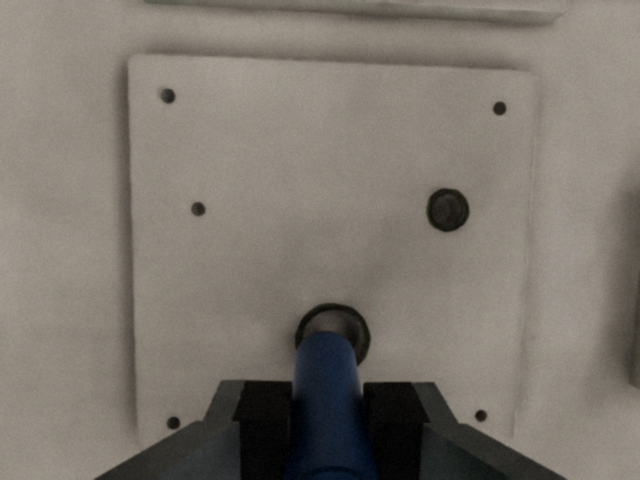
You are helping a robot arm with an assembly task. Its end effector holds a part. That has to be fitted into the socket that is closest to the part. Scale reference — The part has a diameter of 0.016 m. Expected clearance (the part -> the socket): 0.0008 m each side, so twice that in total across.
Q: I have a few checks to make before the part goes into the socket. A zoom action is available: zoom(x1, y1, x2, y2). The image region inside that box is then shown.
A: zoom(220, 190, 510, 480)
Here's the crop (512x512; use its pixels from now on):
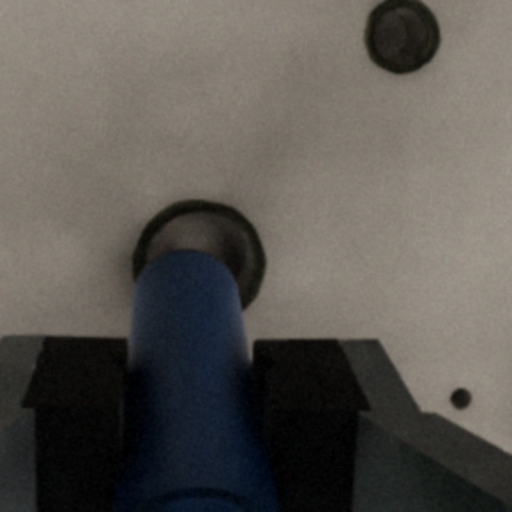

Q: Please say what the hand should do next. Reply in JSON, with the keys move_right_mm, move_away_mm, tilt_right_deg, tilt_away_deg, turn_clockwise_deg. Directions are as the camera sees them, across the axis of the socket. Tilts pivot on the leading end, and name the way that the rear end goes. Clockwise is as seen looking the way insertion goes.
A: {"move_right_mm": 3.4, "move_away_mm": -1.2, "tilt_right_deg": 5, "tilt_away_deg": -6, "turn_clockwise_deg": 0}
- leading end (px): [185, 295]
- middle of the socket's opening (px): [199, 266]
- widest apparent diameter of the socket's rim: 111 px
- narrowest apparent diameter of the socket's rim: 106 px
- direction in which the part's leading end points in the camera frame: [-0.01, -0.22, 0.98]
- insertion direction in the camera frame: [-0.08, -0.10, 0.99]
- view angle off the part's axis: 28°

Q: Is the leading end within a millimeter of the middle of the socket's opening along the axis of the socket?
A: no
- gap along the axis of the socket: 6.9 mm
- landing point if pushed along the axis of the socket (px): [181, 279]
